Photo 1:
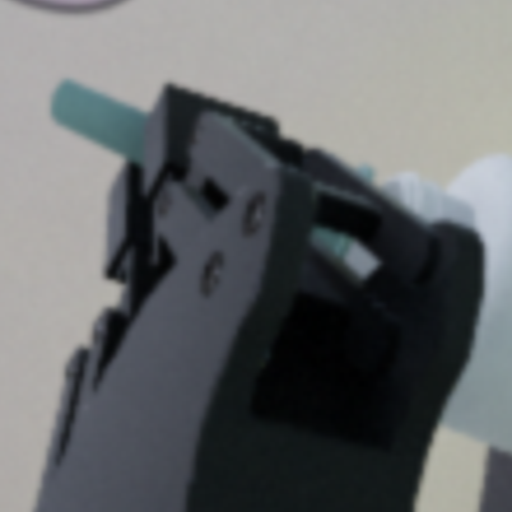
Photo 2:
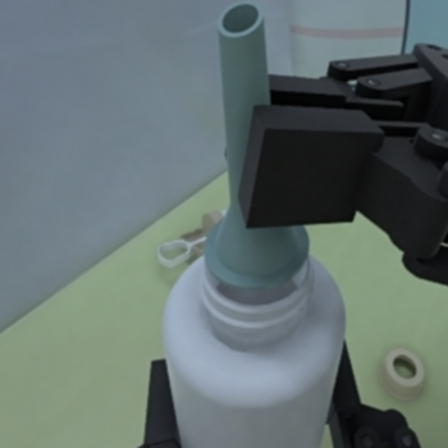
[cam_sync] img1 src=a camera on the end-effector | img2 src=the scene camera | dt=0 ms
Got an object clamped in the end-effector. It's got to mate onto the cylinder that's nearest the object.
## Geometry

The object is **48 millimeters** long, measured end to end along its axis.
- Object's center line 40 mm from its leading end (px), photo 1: [103, 120]
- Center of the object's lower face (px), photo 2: [257, 245]
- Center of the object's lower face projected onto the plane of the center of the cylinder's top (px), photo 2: [257, 261]
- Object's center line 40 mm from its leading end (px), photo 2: [243, 61]
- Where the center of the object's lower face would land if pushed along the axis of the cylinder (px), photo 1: [369, 242]
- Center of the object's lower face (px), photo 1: [342, 231]
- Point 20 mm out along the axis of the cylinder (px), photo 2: [258, 186]
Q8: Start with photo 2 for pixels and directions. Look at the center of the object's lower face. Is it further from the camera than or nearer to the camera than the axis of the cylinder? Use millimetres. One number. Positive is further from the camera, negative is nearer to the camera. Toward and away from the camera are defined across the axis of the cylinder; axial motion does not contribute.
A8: -0.1
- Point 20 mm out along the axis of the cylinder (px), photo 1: [252, 191]
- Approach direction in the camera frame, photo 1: [0.88, 0.43, 0.21]
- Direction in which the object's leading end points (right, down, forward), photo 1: [0.89, 0.44, 0.15]
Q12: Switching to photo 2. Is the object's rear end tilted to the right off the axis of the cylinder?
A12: No
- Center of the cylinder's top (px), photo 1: [369, 243]
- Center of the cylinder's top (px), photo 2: [257, 261]
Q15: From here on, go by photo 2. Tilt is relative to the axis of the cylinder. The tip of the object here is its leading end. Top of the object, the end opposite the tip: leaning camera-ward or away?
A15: Camera-ward
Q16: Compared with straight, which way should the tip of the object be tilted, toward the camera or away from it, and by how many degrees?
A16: Toward the camera, 1.7°
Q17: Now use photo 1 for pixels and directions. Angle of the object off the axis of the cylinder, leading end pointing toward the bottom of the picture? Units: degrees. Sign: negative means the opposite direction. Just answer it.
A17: 1.1
